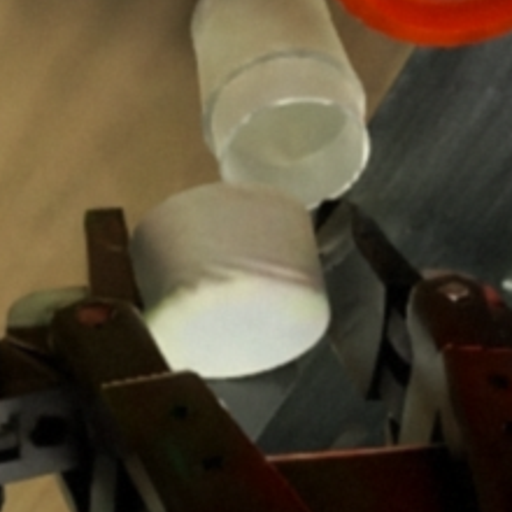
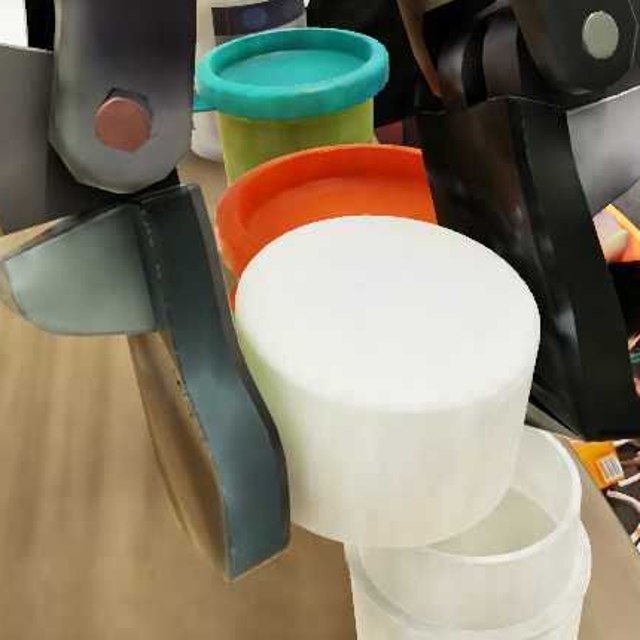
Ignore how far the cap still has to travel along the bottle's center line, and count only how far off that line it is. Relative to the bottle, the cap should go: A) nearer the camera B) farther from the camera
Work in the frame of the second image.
B
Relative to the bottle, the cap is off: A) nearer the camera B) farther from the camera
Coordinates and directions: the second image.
A
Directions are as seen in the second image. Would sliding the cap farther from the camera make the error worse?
No
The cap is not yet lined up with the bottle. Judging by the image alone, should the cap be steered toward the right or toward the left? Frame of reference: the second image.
Toward the right
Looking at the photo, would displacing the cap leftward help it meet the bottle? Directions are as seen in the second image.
No
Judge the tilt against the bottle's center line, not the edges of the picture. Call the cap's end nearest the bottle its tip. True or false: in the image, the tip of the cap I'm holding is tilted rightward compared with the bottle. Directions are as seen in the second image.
False
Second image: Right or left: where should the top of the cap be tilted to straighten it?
left
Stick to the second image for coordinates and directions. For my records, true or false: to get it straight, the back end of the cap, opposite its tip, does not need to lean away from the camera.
False
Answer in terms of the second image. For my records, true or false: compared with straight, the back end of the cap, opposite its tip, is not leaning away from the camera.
True
